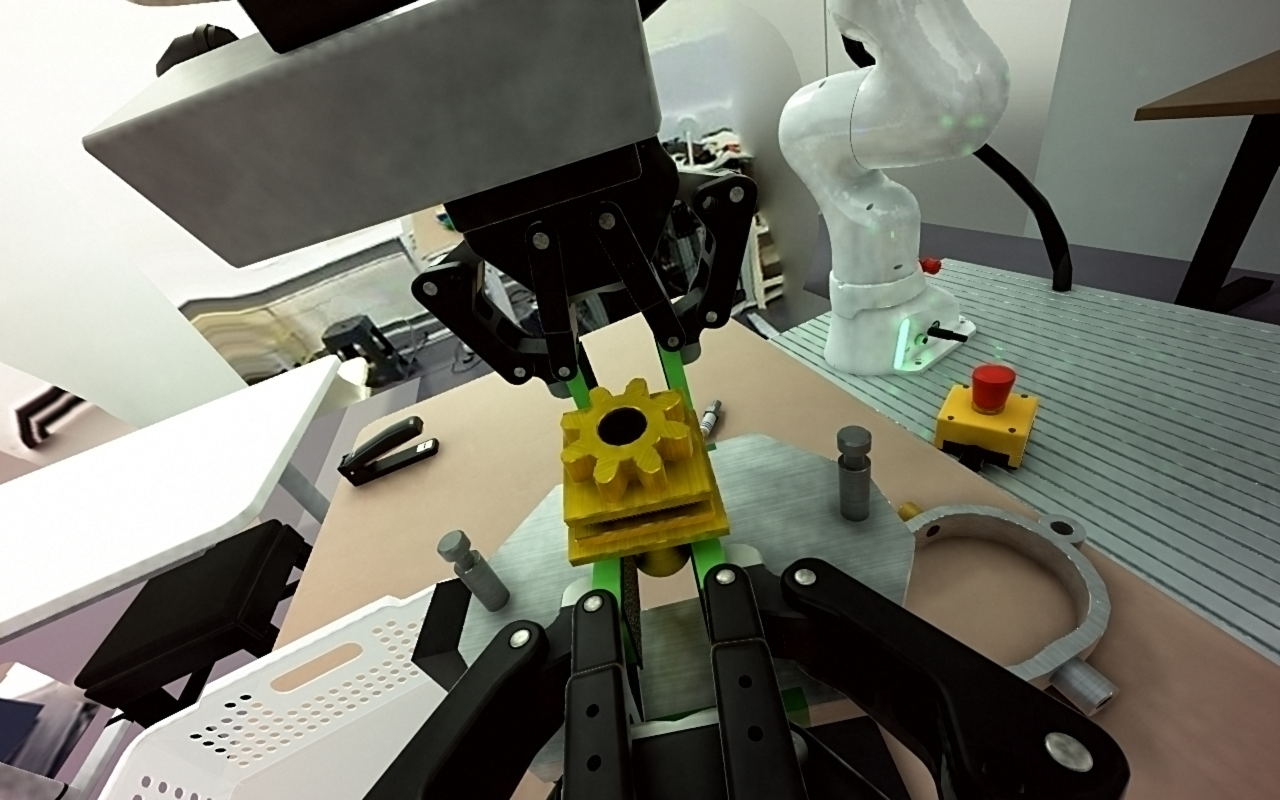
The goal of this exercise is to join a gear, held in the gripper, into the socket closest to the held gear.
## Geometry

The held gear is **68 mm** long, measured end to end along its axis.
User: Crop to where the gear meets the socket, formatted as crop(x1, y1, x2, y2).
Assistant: crop(420, 270, 830, 680)
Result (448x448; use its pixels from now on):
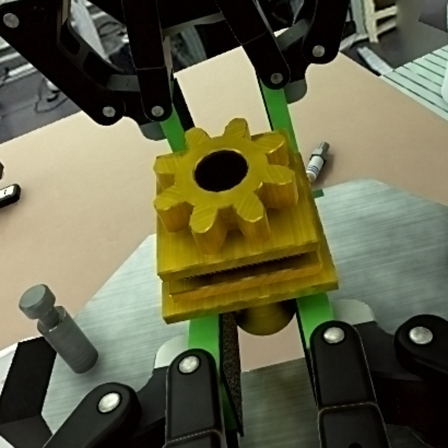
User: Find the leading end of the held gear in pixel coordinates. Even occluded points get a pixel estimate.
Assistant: (263, 302)
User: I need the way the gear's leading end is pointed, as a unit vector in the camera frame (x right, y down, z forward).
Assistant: [0.18, 0.68, 0.71]
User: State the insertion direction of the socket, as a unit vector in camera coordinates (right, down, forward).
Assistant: [0.27, 0.79, 0.55]
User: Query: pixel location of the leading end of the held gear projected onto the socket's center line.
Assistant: (265, 294)
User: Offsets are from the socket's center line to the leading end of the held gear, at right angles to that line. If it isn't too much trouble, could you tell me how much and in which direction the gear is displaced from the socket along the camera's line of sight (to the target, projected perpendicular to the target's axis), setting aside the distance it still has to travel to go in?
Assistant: 3 mm toward the camera
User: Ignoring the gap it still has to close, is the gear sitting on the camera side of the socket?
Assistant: Yes
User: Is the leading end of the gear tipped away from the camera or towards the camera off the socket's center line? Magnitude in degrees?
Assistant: 12.2 deg away
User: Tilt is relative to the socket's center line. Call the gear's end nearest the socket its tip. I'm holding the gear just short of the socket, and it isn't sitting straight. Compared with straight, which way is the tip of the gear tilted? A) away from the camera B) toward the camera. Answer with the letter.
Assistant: A
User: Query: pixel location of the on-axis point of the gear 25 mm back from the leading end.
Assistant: (251, 264)
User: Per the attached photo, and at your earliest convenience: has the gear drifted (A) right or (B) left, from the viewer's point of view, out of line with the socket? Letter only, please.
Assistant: B
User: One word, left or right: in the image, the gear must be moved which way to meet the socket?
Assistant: right
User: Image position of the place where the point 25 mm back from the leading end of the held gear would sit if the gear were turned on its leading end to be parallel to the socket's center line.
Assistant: (242, 251)
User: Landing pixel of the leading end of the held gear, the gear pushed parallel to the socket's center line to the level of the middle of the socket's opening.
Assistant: (270, 321)
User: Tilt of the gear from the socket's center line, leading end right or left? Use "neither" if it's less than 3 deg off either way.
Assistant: neither
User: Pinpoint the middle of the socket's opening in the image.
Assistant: (273, 313)
